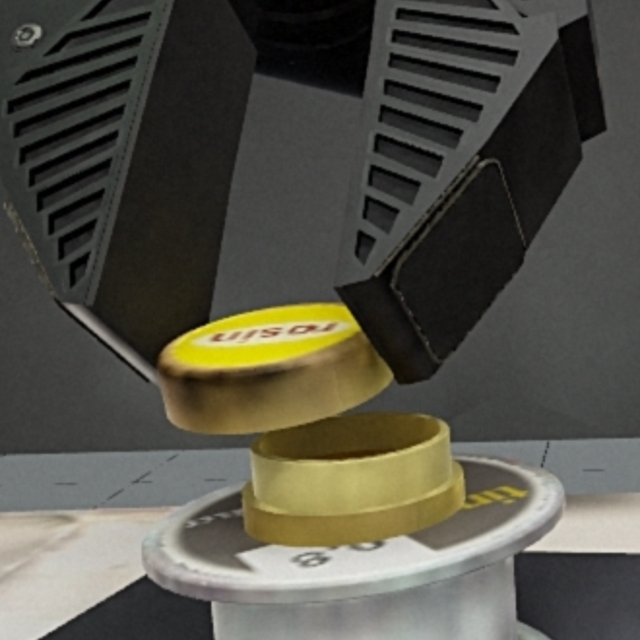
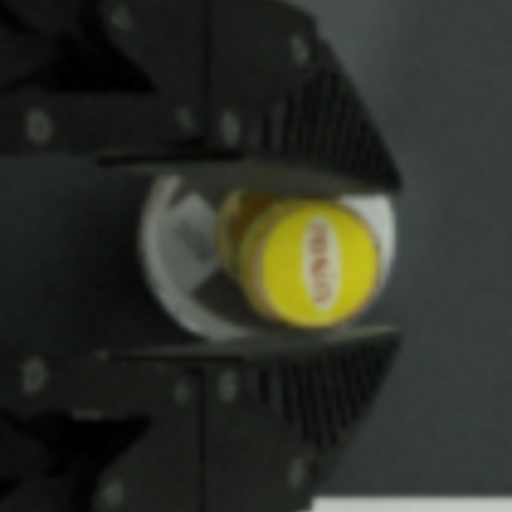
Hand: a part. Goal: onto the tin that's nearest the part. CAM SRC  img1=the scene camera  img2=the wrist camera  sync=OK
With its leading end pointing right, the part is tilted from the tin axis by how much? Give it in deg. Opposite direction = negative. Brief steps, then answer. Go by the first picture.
Leading end at (283, 388)
10 mm back along its center line: (269, 318)
If it were straight, that would be at (277, 315)
The difference has a component of 7.9 px left
At about 7.81 px/mm, that's 7.9 / 7.81 = 1.0 mm
Its rear end leans asin(1.0 / 10) = 6° that way, so its leading end points right
So: 6

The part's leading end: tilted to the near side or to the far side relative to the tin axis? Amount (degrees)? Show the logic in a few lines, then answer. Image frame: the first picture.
If it were straight, the part would be seen about 79° from end-on
It's seen about 71° from end-on
Its rear end leans 79 - 71 = 8° to the near side, so its leading end points to the far side
So: 8° to the far side
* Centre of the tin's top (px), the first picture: (351, 434)
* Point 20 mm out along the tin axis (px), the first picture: (340, 290)
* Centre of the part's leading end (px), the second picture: (306, 263)
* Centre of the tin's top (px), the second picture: (291, 230)
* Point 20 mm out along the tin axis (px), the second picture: (309, 222)
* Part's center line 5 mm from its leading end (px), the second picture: (315, 263)
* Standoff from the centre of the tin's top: 7.1 mm
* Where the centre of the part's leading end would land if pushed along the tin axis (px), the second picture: (300, 265)
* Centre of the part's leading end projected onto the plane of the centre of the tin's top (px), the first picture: (288, 439)
